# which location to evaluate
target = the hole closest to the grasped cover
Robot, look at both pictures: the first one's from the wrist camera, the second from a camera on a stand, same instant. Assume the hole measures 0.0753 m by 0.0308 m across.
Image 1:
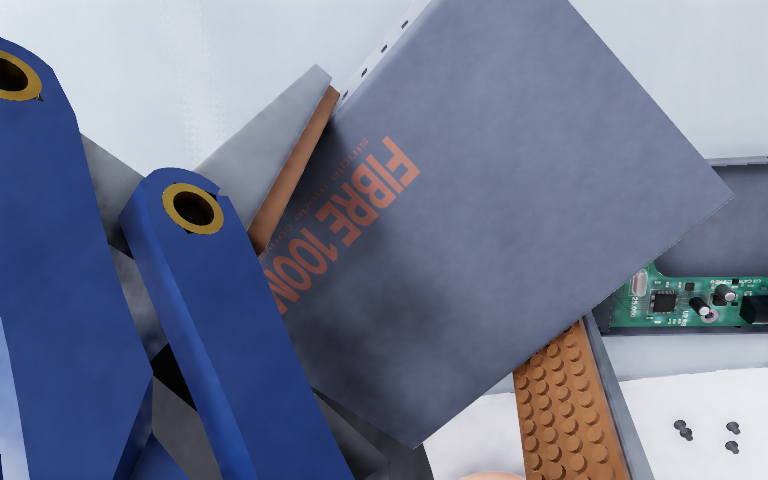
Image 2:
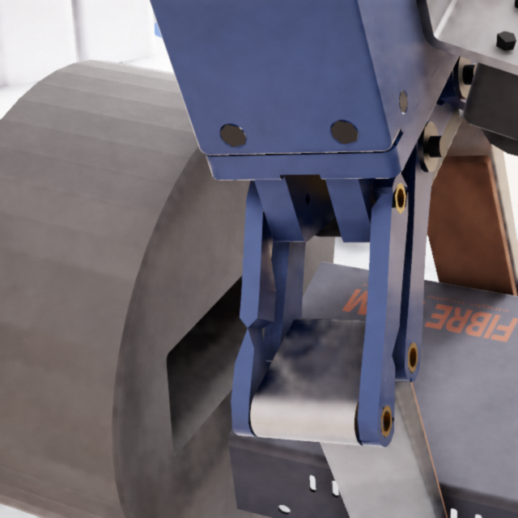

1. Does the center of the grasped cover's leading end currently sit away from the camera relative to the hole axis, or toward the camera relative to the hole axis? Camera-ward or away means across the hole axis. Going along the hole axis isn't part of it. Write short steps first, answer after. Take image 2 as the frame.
Image 2: leading end at [281, 378], hole at [241, 328]
Image 1: leading end at [312, 348], hole at [280, 415]
Let g be the gap along the axis, d the offset away from image 2's camera, and s the offset downward in image 2
s ≈ 10.0 mm
In image 2 it looks 13.7 mm out along the axis: 0.92 g + 0.4 d - 0.01 s = 13.7
In image 1 it looks -8.7 mm across the axis (down is positive): -0.96 d + 0.28 s = -8.7
Solving: g = 9.8 mm, d = 12.0 mm
=> away
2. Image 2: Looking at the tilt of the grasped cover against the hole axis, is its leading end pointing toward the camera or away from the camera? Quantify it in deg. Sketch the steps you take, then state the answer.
If it were straight, the grasped cover would be seen about 69° from end-on
It's seen about 73° from end-on
Its back end leans 73 - 69 = 4° away from the camera, so its leading end points toward the camera
=> toward, 4°
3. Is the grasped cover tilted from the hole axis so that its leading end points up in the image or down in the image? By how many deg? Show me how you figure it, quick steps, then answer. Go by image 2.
Leading end at [281, 378]
50 mm back along its center line: [466, 417]
If it were straight, that would be at [461, 426]
The difference has a component of 10.6 px up in the image
At about 3.97 px/mm, that's 10.6 / 3.97 = 2.7 mm
Its back end leans asin(2.7 / 50) = 3° that way, so its leading end points down in the image
=> down, 3°
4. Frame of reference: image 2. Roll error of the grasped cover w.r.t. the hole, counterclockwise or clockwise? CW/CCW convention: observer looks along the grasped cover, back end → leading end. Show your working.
Across its leading end, its midline runs from [232, 473] to [324, 295]
Matched to the hole, that would run from [231, 458] to [325, 309]
So it's rolled about 8° counterclockwise
=> counterclockwise
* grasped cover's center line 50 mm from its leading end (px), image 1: [447, 216]
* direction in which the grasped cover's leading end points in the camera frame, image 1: [-0.67, 0.67, 0.32]
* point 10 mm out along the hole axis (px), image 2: [275, 336]
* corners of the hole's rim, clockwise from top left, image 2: [301, 212], [302, 305], [173, 458], [165, 355]
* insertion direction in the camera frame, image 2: [-0.89, -0.21, 0.40]
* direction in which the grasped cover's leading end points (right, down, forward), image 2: [-0.93, -0.17, 0.33]
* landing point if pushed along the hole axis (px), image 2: [248, 369]
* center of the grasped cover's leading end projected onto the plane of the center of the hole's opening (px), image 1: [287, 368]
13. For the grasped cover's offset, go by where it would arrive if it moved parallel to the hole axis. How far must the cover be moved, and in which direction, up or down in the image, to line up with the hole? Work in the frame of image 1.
8.2 mm down
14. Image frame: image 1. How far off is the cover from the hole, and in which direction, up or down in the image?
8.2 mm up
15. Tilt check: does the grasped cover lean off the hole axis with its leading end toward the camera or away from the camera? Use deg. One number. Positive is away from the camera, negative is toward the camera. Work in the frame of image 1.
2
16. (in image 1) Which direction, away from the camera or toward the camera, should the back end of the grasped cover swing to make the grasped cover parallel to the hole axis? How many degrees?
away, 2°
